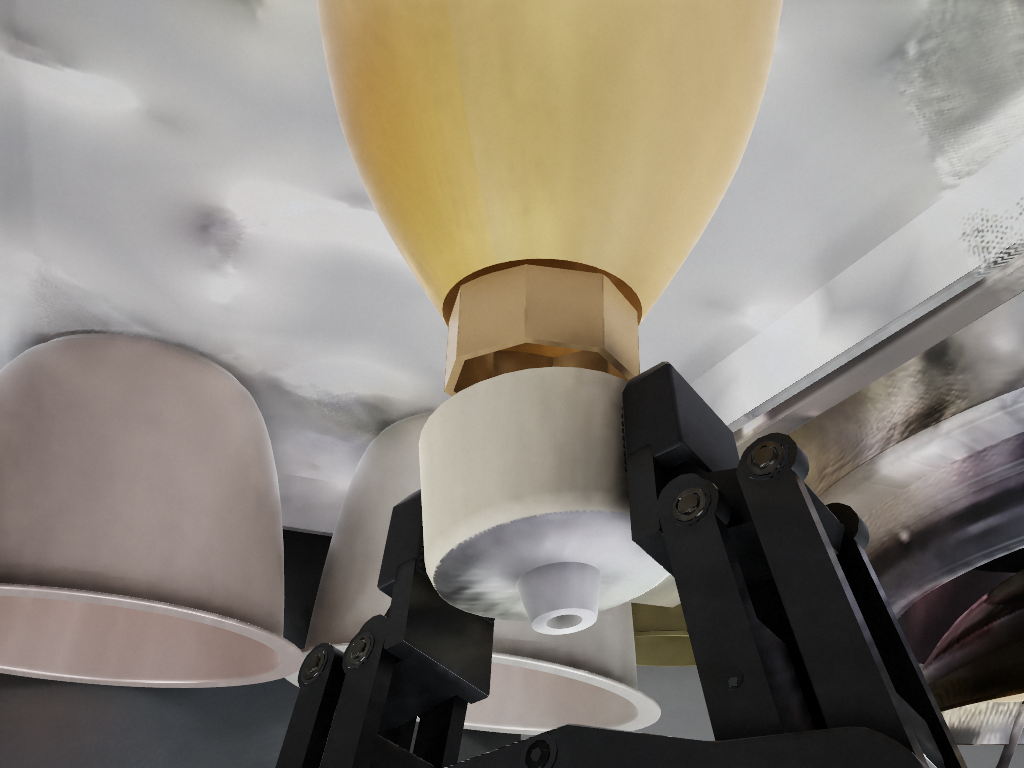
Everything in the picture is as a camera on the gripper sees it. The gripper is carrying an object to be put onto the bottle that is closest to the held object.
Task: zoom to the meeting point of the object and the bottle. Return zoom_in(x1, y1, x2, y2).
zoom_in(290, 200, 750, 660)
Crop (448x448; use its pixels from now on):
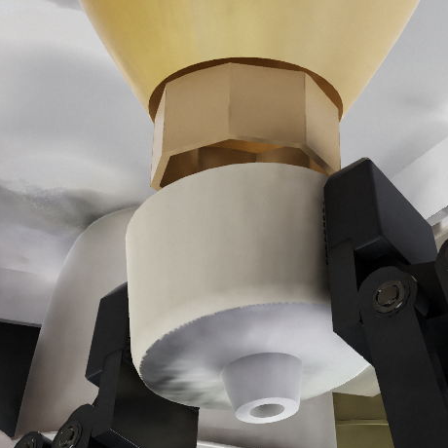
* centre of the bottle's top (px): x=244, y=181
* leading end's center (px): x=241, y=227
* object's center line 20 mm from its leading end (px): x=256, y=340
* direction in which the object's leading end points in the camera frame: [-0.09, -0.80, 0.60]
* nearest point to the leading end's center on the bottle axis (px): x=243, y=227
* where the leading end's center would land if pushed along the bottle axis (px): x=242, y=181
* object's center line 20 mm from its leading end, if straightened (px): x=239, y=349

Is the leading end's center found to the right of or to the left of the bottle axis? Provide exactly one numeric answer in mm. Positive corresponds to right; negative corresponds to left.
-0.3

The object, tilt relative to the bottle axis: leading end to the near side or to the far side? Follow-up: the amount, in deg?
10° to the far side

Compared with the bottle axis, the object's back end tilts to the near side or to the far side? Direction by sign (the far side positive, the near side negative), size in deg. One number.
-10

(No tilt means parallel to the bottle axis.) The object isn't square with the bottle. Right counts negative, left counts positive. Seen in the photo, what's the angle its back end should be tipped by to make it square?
7°

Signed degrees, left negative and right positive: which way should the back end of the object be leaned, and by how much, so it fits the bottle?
-7°
